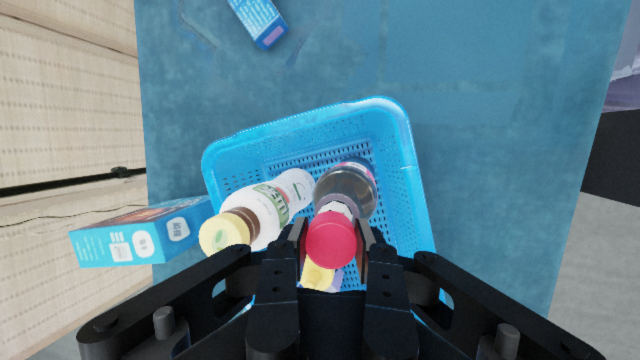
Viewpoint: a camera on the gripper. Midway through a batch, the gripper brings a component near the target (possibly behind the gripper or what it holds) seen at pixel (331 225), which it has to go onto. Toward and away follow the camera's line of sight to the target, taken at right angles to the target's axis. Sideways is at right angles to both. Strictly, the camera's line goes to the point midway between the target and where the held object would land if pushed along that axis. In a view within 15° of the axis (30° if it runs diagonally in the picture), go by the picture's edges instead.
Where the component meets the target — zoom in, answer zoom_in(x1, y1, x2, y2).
zoom_in(270, 170, 370, 270)
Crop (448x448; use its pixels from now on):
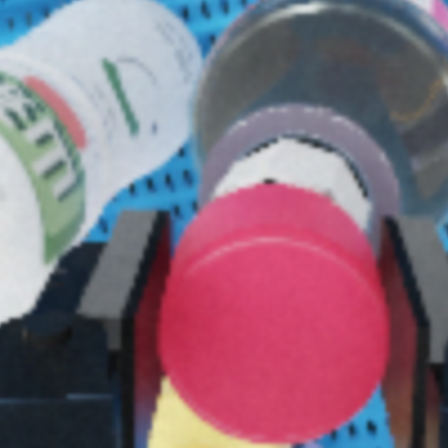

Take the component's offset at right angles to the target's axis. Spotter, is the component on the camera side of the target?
No

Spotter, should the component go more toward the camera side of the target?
Yes

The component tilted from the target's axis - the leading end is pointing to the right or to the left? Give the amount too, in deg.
8° left

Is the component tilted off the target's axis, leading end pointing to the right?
No

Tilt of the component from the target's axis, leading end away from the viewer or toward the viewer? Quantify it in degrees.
4° away

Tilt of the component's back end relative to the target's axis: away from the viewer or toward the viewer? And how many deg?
4° toward
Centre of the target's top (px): [277, 249]
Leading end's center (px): [273, 282]
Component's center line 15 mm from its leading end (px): [273, 325]
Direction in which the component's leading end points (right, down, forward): [0.04, -0.17, 0.99]
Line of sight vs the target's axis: 22°
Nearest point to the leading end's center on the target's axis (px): [272, 259]
